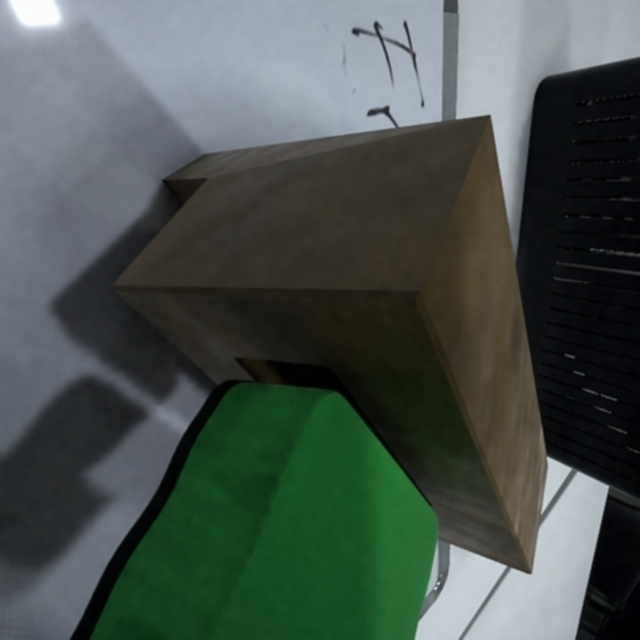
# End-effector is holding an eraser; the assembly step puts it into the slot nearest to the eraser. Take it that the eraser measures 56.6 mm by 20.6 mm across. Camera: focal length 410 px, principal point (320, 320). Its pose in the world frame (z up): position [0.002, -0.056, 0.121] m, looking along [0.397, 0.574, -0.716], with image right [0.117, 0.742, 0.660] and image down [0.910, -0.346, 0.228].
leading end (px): (349, 452)
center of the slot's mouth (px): (345, 440)
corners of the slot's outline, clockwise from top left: (226, 352), (332, 368), (433, 507), (352, 480)
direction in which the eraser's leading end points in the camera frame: [0.39, -0.77, 0.50]
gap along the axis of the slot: 4 mm
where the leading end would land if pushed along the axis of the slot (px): (357, 433)
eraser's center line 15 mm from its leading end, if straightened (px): (314, 538)
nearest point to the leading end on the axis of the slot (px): (338, 457)

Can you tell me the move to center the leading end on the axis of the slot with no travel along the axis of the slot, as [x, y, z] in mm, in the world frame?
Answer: [5.5, 1.4, -5.3]

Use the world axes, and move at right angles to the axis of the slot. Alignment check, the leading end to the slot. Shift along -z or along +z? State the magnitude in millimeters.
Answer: 5 mm -z

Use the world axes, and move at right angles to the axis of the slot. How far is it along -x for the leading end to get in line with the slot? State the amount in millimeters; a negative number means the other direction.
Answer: -6

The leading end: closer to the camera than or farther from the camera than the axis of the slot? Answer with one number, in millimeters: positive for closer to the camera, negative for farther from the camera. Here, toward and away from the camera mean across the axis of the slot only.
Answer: 8

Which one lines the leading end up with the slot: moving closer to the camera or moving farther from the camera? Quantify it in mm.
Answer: 8 mm farther

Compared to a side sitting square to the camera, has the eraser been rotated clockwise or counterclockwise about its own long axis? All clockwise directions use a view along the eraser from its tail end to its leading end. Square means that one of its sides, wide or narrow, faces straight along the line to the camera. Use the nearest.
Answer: counterclockwise

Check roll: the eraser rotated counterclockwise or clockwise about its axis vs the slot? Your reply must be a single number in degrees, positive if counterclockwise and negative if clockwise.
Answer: 1.0

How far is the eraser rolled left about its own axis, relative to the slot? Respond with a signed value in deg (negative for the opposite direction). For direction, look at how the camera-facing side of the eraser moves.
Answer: 1.0

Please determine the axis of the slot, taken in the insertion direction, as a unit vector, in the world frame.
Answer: [-0.46, 0.85, -0.25]

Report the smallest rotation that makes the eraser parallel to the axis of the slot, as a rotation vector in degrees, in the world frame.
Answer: [2, 1, 0]

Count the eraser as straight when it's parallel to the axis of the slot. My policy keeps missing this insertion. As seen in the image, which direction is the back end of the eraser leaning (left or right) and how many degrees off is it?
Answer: Right, 1.6 degrees

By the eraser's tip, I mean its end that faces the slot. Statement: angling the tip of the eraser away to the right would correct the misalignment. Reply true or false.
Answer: true

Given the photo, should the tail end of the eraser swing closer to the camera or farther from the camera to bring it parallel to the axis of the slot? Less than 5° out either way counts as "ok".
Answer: ok

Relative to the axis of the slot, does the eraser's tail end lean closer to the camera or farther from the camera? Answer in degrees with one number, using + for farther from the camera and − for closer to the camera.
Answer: -0.9
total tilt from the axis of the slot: 1.8°
